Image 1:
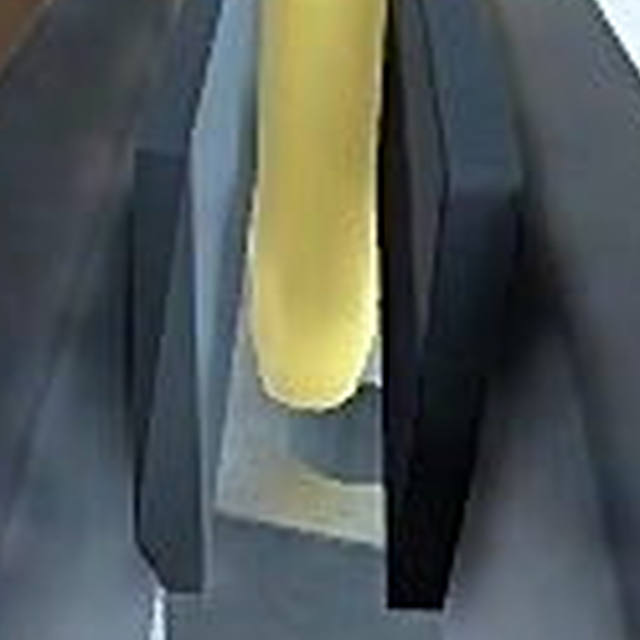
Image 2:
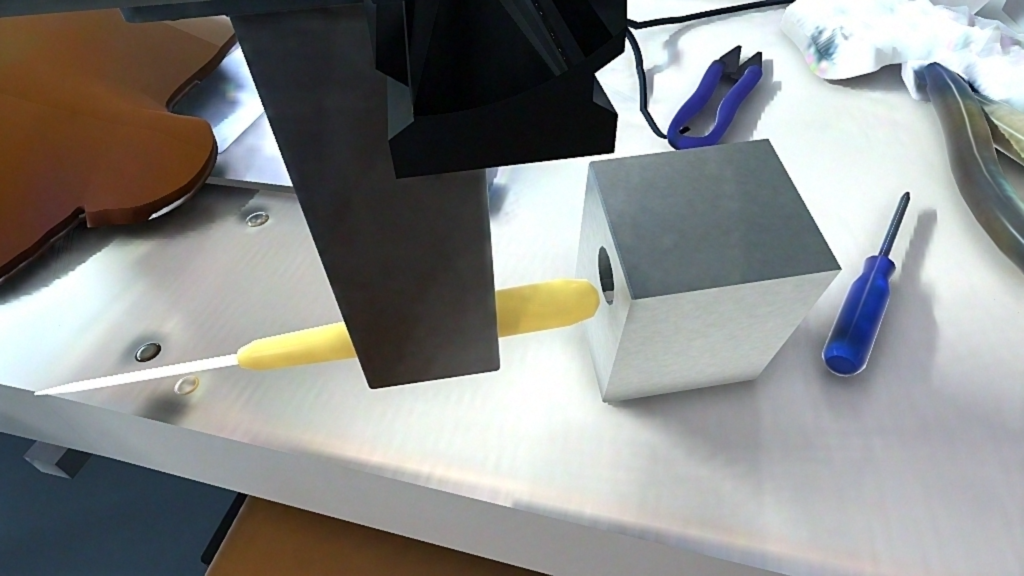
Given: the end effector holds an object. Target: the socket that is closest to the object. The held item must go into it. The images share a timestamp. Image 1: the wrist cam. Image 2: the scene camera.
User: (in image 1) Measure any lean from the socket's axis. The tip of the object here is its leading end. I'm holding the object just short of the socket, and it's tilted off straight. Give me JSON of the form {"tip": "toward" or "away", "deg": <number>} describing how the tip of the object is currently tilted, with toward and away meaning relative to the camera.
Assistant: {"tip": "toward", "deg": 2}

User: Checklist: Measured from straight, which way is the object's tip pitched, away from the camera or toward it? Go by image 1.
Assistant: The tip is pitched 2° toward the camera.

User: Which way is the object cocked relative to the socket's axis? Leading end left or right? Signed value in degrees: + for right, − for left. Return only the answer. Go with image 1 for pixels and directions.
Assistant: 1

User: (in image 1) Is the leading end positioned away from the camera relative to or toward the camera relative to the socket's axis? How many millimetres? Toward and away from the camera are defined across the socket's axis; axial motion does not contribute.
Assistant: 1.3 mm away

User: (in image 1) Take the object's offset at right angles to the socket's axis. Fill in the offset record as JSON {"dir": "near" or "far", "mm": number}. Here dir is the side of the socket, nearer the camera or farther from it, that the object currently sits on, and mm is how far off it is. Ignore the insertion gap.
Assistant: {"dir": "far", "mm": 1.3}
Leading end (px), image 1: (309, 394)
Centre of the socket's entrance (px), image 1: (359, 431)
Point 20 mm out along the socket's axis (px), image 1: (375, 269)
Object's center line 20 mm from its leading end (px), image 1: (317, 222)
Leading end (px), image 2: (597, 296)
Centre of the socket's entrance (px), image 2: (605, 275)
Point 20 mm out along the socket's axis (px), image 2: (524, 287)
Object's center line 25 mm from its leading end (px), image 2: (494, 314)
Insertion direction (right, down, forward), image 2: [0.99, -0.14, 0.07]
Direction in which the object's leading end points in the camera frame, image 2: [0.98, -0.17, 0.06]
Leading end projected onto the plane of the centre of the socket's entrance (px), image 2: (611, 294)
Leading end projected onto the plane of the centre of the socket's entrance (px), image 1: (307, 417)

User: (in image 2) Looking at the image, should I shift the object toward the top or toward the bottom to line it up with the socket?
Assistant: Shift it toward the top of the image.
